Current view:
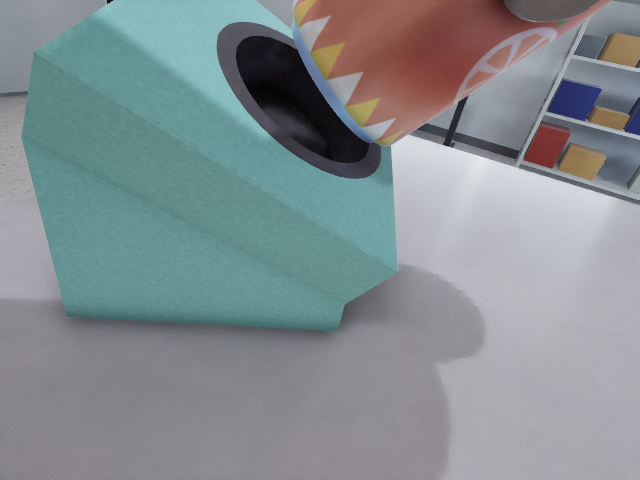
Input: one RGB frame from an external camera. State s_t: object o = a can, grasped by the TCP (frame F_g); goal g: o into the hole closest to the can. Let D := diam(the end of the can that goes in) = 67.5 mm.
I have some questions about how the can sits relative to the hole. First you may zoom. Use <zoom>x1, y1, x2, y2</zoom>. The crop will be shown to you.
<zoom>200, 0, 490, 290</zoom>
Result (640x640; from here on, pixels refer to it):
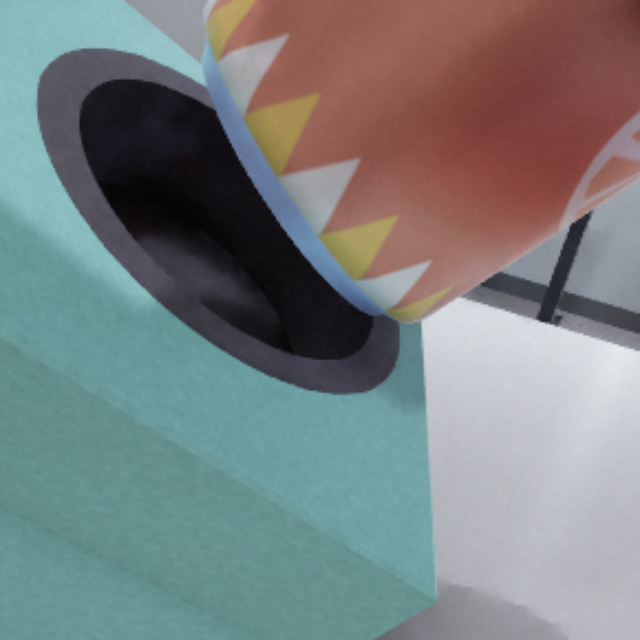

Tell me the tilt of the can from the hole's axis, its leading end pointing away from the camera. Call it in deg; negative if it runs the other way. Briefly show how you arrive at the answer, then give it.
If it were straight, the can would be seen about 68° from end-on
It's seen about 79° from end-on
Its back end leans 79 - 68 = 11° away from the camera, so its leading end points toward the camera
So: -11

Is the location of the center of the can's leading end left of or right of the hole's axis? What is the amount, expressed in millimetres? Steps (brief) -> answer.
Leading end at (296, 189), hole at (242, 216)
Gap along the axis ≈ 10.5 mm
Pushed straight in, it lands at (263, 229)
Its miss has a component of 24.8 px right
Scale that way ≈ 5.29 px/mm
Offset = 24.8 / 5.29 = 4.7 mm
So: 4.7 mm right

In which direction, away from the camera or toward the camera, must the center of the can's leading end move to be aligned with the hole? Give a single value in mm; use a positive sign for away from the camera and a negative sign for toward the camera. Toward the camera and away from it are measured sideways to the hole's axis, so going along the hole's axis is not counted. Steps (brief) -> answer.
Leading end at (296, 189), hole at (242, 216)
Gap along the axis ≈ 10.5 mm
Pushed straight in, it lands at (263, 229)
Its miss has a component of 4.8 px away from the camera
Scale that way ≈ 2.25 px/mm
Offset = 4.8 / 2.25 = 2.1 mm
So: -2.1

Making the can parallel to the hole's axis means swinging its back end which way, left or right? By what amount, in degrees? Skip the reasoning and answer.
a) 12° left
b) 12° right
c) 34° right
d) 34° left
a

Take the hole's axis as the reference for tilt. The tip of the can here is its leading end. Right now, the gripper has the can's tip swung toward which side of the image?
Left
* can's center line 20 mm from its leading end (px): (386, 118)
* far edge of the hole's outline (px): (286, 164)
